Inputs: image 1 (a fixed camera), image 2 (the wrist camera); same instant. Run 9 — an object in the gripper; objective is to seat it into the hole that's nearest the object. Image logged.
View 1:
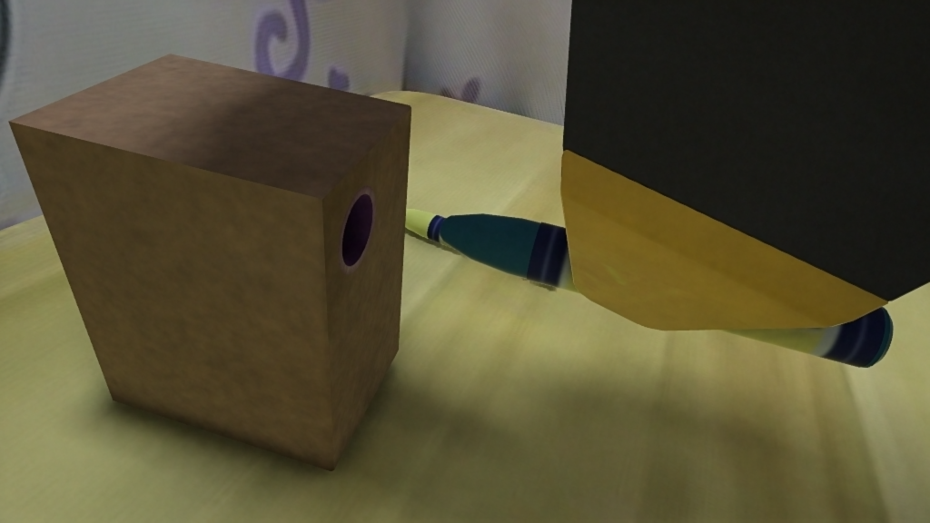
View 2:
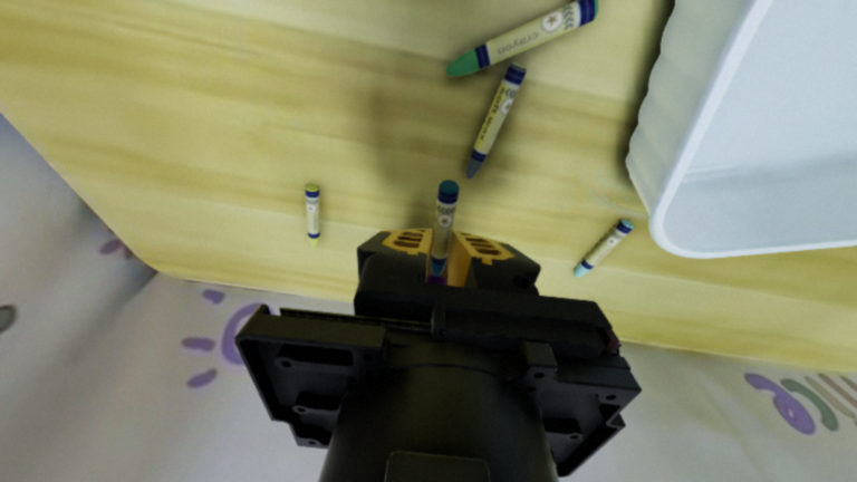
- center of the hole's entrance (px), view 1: (358, 230)
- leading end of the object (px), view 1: (442, 227)
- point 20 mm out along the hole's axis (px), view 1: (460, 256)
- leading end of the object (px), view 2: (436, 274)
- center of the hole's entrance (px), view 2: (435, 282)
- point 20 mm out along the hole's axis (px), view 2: (437, 265)
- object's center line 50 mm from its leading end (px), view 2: (444, 219)
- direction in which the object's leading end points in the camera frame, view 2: [-0.07, 0.69, 0.72]
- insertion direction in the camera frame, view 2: [-0.05, 0.70, 0.71]
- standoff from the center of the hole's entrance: 16.0 mm
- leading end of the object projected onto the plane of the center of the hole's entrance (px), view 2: (435, 288)
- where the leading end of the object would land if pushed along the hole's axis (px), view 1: (359, 207)

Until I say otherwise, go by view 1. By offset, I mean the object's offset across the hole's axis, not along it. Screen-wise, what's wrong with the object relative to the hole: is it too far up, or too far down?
It's too far up on the screen.

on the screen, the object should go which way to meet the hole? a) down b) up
a

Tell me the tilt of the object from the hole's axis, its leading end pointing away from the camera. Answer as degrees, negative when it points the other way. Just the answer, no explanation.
1

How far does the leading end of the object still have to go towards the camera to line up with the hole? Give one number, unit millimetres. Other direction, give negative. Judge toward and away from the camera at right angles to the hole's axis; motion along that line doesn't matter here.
-2.2

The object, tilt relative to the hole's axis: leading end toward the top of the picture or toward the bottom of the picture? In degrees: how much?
0°

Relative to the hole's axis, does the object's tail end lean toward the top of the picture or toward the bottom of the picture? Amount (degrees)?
0°

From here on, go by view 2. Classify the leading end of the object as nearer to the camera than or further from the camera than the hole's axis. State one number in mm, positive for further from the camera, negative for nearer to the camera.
-4.8

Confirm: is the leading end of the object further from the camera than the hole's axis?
no
